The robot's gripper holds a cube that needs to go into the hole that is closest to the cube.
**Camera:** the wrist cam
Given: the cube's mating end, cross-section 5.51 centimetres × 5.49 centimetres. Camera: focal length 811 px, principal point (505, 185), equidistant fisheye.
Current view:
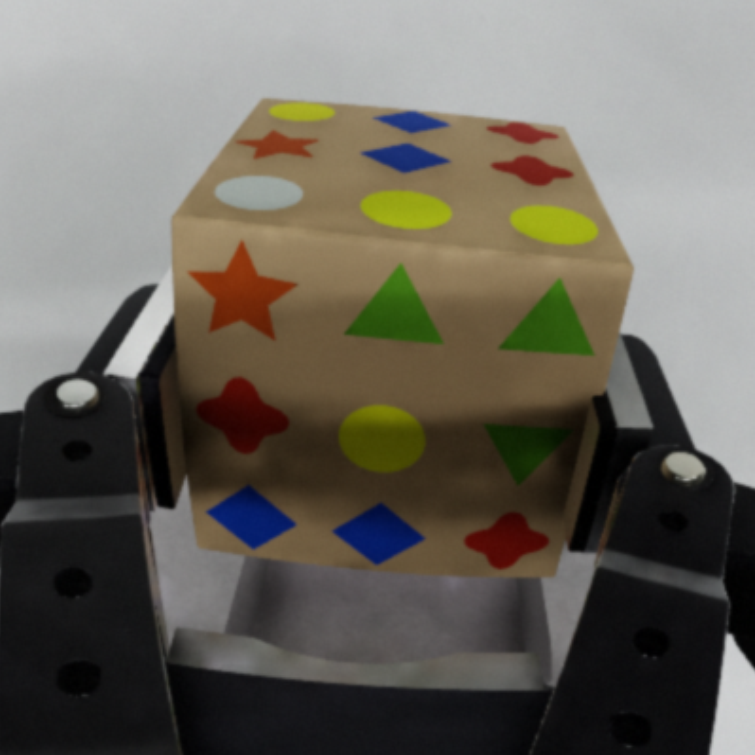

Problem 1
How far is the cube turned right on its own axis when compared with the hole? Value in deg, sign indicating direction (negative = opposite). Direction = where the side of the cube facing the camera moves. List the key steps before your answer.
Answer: Across its leading end, its midline runs from (232, 446) to (542, 467)
Matched to the hole, that would run from (232, 445) to (542, 468)
So it's rolled about 1° right
Answer: 1
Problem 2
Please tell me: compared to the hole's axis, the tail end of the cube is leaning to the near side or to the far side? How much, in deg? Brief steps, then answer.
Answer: Leading end at (386, 460)
50 mm back along its center line: (401, 189)
If it were straight, that would be at (407, 179)
The difference has a component of 8.6 px to the near side
At about 1.92 px/mm, that's 8.6 / 1.92 = 4.5 mm
Its tail end leans asin(4.5 / 50) = 5° that way, so its leading end points to the far side
Answer: Near side, 5 degrees
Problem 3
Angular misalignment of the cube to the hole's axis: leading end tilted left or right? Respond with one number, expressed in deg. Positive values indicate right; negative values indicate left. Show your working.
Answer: Leading end at (386, 460)
50 mm back along its center line: (401, 189)
If it were straight, that would be at (407, 179)
The difference has a component of 4.0 px left
At about 6.89 px/mm, that's 4.0 / 6.89 = 0.6 mm
Its tail end leans asin(0.6 / 50) = 1° that way, so its leading end points right
Answer: 1
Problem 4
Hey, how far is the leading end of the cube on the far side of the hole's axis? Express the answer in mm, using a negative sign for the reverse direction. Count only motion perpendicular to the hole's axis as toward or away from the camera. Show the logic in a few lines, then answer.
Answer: Leading end at (386, 460), hole at (393, 567)
Gap along the axis ≈ 25.7 mm
Pushed straight in, it lands at (381, 567)
Its miss has a component of 1.1 px to the near side
Scale that way ≈ 3.51 px/mm
Offset = 1.1 / 3.51 = 0.3 mm
Answer: -0.3
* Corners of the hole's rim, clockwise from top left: (271, 468), (526, 488), (558, 685), (216, 660)
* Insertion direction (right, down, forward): [-0.12, 0.96, 0.27]
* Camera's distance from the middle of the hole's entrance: 15.8 cm
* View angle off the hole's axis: 47 degrees
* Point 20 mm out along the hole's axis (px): (398, 485)
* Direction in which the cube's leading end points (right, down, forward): [-0.11, 0.93, 0.35]
